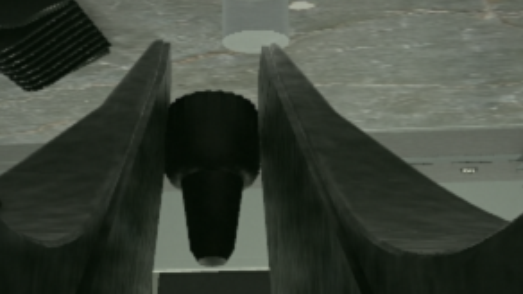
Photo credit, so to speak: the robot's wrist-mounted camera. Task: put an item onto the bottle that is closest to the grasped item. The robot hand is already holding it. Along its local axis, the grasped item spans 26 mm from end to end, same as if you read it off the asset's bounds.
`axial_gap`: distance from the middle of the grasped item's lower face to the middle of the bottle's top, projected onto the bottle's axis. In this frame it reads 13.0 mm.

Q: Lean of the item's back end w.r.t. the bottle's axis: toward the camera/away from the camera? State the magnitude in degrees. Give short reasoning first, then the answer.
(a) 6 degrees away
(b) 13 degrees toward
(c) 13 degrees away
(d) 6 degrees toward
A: If it were straight, the item would be seen about 74° from end-on
It's seen about 61° from end-on
Its back end leans 74 - 61 = 13° toward the camera, so its leading end points away from the camera
So: b
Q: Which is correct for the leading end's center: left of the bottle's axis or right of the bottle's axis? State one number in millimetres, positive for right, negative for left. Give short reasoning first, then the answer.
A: Leading end at (212, 112), bottle at (255, 42)
Gap along the axis ≈ 13.0 mm
Pushed straight on, it lands at (212, 39)
Its miss has a component of 43.4 px left
Scale that way ≈ 5.79 px/mm
Offset = 43.4 / 5.79 = 7.5 mm
So: -7.5
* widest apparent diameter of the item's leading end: 91 px
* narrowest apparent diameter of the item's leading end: 44 px
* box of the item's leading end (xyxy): [166, 89, 257, 134]
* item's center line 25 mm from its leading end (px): (212, 258)
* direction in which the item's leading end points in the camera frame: [-0.03, -0.83, 0.56]
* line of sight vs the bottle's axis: 70 degrees
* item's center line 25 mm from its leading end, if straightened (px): (212, 267)
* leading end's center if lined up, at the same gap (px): (257, 114)
